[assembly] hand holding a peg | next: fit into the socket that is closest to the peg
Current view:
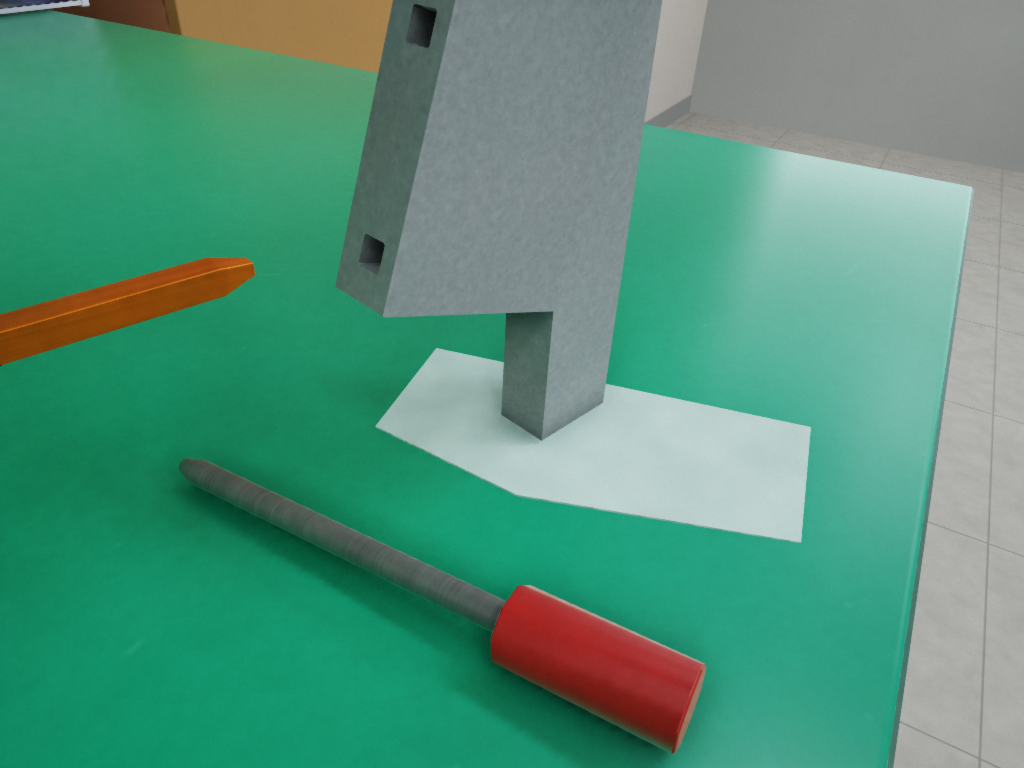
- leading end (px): [251, 266]
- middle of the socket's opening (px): [371, 254]
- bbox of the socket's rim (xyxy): [358, 233, 385, 275]
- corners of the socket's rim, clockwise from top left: [364, 233], [385, 243], [378, 275], [358, 264]
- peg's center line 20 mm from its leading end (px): [124, 303]
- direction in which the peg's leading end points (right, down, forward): [0.74, -0.37, 0.57]
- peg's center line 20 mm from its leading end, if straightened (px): [122, 262]
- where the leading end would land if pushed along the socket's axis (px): [342, 268]
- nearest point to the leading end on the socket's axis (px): [279, 250]
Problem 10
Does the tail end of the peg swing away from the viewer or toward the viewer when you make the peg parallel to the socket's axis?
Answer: toward
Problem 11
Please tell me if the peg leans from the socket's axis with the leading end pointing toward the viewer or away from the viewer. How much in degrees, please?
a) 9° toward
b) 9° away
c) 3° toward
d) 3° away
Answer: a
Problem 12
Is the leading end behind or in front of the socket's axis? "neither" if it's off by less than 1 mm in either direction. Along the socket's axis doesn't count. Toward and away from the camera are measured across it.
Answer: behind
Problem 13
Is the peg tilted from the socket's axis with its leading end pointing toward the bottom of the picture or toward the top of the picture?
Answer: up
